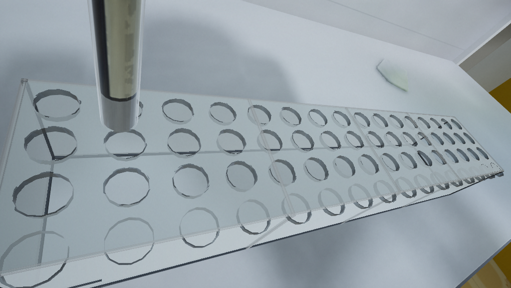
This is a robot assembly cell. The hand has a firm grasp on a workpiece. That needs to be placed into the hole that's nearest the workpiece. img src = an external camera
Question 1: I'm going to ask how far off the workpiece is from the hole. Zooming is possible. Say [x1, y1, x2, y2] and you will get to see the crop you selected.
[30, 10, 240, 220]
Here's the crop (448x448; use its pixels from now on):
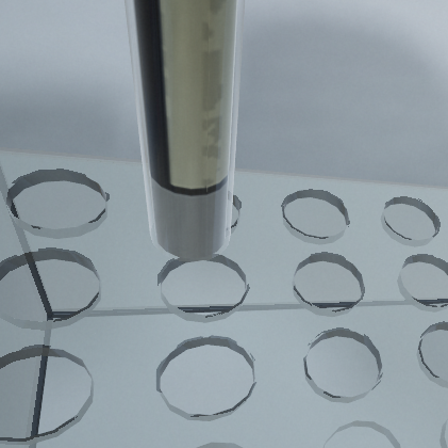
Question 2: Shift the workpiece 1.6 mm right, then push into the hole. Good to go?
Yes. It's already straight, so go ahead.
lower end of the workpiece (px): [191, 234]
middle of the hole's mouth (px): [204, 282]
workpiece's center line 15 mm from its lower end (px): [189, 150]
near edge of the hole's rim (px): [205, 315]
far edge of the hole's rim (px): [204, 252]
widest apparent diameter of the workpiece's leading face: 81 px
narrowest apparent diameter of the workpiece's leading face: 53 px
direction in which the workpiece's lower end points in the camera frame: [-0.39, 0.58, 0.72]
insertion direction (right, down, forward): [-0.39, 0.57, 0.72]
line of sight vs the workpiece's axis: 40°
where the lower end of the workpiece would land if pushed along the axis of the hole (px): [192, 279]
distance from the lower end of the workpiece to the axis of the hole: 1.7 mm
